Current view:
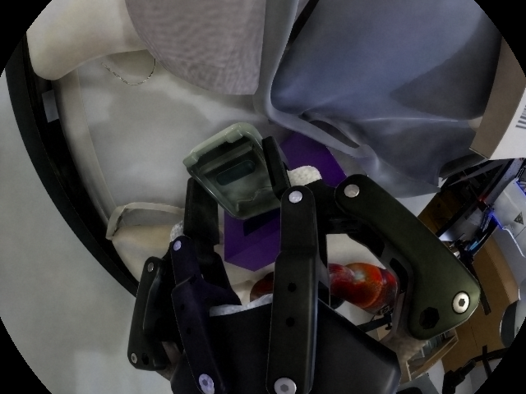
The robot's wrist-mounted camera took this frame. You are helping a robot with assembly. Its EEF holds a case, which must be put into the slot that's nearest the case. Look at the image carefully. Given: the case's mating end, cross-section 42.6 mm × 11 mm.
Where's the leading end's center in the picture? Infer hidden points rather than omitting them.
x=265, y=207
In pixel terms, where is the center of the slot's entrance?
x=267, y=214
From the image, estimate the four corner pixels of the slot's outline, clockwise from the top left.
x=242, y=223, x=292, y=189, x=297, y=204, x=244, y=237
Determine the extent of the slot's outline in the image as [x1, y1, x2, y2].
[242, 189, 297, 237]
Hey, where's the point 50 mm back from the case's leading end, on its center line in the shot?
x=219, y=147
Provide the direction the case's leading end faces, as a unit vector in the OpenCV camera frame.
[0.48, 0.63, 0.61]
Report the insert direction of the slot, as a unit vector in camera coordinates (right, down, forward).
[0.65, 0.47, 0.59]
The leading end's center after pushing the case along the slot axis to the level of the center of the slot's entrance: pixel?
x=268, y=209
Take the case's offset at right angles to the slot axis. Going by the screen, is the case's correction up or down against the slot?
The correction is down on the screen.
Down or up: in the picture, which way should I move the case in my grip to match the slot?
down
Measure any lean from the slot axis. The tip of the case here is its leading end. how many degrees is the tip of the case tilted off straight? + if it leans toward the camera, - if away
-3°
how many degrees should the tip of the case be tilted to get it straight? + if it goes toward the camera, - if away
+3°
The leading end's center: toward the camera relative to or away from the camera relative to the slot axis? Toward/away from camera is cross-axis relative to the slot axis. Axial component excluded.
Away
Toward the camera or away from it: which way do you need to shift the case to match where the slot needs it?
Toward
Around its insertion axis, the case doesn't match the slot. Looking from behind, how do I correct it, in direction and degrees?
Counter-clockwise by 5°
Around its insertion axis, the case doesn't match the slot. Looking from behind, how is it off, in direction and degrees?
Clockwise by 5°
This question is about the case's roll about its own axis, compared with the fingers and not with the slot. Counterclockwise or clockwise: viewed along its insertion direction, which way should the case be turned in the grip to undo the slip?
It should be turned counterclockwise in the grip.
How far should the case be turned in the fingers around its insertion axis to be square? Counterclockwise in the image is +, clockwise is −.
5°
